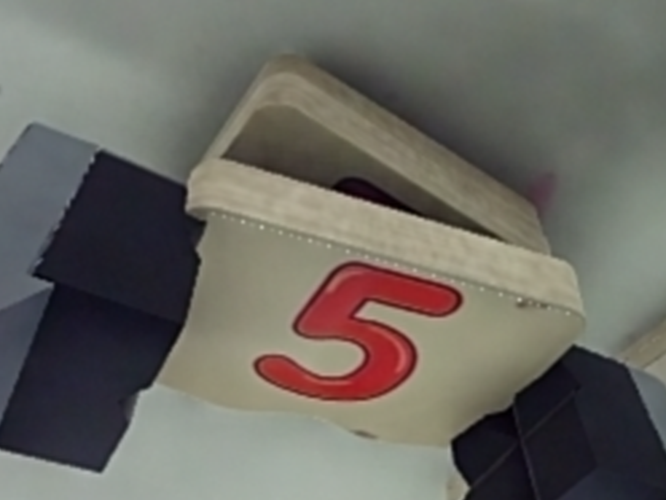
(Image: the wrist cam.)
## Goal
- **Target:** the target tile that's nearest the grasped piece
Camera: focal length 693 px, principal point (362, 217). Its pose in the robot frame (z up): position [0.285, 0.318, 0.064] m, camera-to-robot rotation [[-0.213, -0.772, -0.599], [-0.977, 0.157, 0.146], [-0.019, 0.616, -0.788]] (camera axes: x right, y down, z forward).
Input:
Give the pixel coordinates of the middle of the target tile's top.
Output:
(345, 285)
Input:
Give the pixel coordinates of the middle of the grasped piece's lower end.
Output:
(349, 306)
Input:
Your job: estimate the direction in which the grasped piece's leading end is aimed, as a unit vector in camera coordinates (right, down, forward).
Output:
[0.05, -0.70, 0.71]
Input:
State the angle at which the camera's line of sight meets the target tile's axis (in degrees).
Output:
43.6
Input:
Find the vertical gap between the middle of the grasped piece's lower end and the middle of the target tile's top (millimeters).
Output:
3.0
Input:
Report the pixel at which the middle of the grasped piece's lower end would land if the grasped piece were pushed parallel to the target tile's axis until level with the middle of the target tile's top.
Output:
(350, 285)
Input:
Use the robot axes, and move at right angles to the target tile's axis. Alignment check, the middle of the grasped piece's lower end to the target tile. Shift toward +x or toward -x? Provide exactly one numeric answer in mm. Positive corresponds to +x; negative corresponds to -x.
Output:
0.1
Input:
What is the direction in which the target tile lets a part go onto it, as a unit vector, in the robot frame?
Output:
[0.00, 0.00, -1.00]
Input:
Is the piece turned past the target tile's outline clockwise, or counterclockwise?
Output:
counterclockwise
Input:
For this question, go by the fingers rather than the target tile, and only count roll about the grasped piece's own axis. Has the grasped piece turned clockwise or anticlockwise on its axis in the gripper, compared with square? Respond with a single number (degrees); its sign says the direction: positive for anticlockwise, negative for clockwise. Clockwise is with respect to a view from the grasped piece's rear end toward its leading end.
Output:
9.0
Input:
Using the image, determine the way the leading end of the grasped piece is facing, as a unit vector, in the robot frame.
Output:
[0.11, -0.05, -0.99]
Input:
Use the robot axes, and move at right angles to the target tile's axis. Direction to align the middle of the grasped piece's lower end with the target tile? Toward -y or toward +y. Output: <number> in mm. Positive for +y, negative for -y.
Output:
0.5
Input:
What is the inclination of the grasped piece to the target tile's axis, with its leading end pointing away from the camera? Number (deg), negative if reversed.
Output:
-6.8
